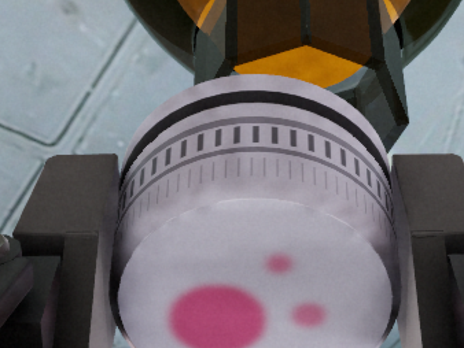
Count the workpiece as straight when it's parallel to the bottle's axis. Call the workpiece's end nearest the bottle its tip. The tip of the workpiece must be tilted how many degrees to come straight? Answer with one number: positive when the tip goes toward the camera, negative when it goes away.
+6°

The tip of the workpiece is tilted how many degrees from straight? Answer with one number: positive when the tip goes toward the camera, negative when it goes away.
-6°

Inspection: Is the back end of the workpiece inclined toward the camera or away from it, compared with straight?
The back end is inclined 6° toward the camera.

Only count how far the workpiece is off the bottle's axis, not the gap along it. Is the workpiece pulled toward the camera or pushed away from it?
pushed

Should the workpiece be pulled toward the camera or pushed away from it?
pulled

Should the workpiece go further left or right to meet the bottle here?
right

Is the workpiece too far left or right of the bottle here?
left
